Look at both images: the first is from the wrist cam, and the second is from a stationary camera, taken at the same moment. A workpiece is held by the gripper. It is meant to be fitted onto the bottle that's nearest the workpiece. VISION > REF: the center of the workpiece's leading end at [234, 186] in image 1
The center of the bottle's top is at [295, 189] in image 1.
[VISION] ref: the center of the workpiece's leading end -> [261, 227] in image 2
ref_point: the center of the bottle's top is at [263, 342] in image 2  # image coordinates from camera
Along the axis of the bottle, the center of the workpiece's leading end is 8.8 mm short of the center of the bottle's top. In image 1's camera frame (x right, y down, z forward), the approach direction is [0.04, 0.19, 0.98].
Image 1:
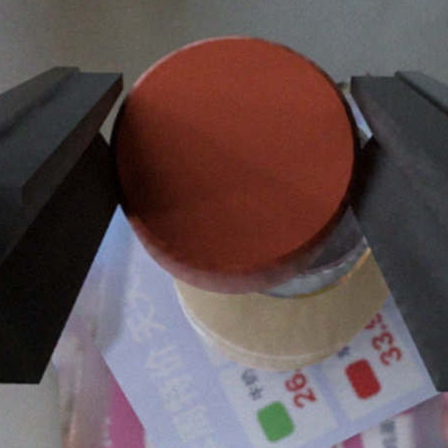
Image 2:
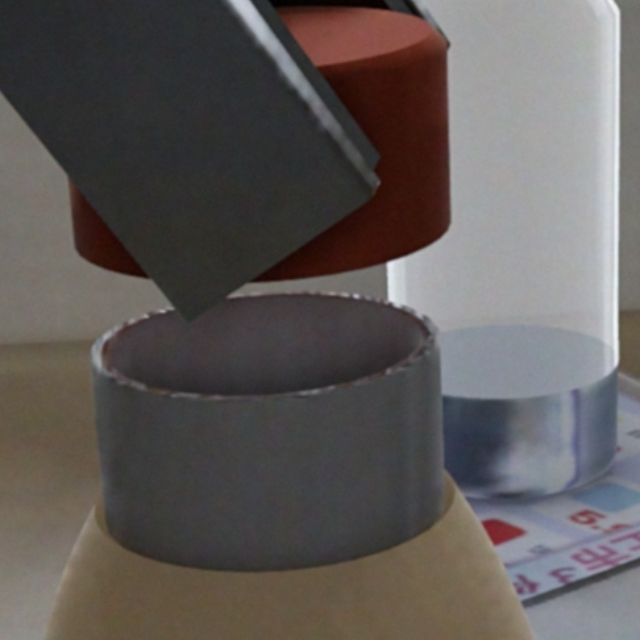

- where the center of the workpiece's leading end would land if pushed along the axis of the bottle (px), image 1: [234, 199]
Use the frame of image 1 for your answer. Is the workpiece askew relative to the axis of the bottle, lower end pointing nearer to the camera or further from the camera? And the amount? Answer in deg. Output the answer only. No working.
0.3° nearer
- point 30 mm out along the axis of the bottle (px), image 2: [243, 46]
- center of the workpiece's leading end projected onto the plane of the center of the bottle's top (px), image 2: [267, 307]
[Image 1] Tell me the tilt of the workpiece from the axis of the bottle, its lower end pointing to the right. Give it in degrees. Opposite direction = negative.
-0.3
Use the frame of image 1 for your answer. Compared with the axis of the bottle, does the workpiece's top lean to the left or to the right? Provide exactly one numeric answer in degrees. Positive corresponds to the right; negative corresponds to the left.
0.3
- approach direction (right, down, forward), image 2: [0.07, 0.92, 0.38]
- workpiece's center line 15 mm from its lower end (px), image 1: [234, 159]
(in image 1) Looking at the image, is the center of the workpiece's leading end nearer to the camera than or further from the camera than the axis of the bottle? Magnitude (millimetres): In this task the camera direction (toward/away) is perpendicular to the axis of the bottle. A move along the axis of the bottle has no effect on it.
3 mm nearer
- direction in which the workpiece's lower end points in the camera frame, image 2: [0.06, 0.92, 0.38]
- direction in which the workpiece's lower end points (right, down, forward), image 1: [0.03, 0.20, 0.98]
